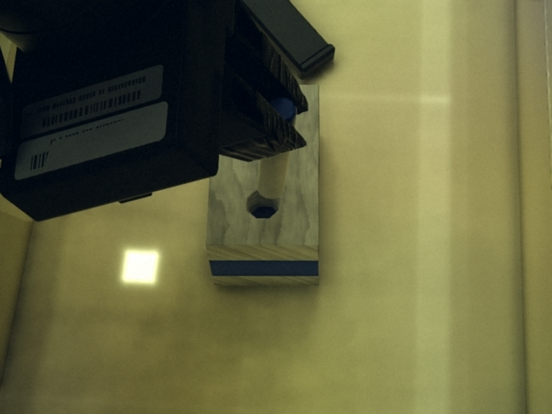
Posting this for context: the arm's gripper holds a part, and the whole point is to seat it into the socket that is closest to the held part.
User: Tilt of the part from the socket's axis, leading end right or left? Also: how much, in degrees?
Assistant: 6.6° left

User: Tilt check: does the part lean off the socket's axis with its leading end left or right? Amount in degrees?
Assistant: 6.6° left

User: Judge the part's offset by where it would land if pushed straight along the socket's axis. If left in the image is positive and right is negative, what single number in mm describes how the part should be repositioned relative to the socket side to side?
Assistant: +3 mm

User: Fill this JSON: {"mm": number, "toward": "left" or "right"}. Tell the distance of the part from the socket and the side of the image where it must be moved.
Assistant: {"mm": 3, "toward": "left"}
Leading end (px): [270, 187]
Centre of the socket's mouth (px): [263, 204]
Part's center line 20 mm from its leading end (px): [275, 153]
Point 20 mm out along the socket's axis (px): [259, 172]
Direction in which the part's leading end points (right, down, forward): [-0.08, 0.50, 0.87]
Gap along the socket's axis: 11 mm
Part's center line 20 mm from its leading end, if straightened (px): [267, 154]
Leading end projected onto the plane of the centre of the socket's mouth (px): [272, 203]
